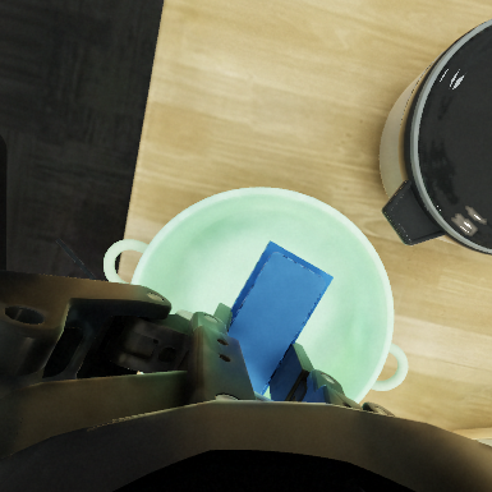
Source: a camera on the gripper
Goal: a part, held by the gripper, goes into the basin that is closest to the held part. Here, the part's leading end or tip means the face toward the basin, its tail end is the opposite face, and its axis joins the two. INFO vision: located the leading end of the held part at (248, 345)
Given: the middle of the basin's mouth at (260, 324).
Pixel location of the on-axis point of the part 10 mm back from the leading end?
(247, 353)
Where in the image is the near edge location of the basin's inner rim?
(268, 194)
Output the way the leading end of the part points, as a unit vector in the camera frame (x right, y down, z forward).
[-0.04, -0.11, 0.99]
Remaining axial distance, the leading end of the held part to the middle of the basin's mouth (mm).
35.9 mm
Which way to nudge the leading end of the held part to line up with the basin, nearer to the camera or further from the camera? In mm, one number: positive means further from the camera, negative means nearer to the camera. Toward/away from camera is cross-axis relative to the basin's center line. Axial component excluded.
1.8
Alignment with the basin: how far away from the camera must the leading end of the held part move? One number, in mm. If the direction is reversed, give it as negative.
1.8
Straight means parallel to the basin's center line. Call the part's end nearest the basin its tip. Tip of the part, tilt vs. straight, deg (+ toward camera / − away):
-3°
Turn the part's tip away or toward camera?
toward
